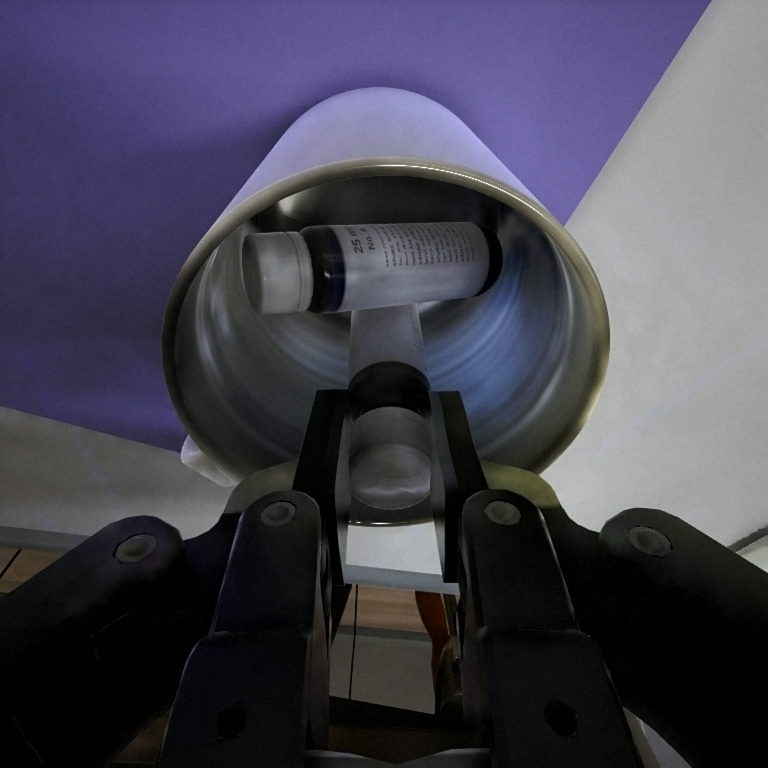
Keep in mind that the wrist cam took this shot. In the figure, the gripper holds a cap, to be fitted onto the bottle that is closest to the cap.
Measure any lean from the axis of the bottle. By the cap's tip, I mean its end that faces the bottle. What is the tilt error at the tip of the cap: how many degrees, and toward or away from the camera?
2.9° away from the camera
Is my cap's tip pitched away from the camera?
Yes.
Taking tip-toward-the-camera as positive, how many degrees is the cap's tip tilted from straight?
-2.9 degrees
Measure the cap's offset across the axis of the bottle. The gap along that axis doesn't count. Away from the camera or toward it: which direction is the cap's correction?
Away from the camera.
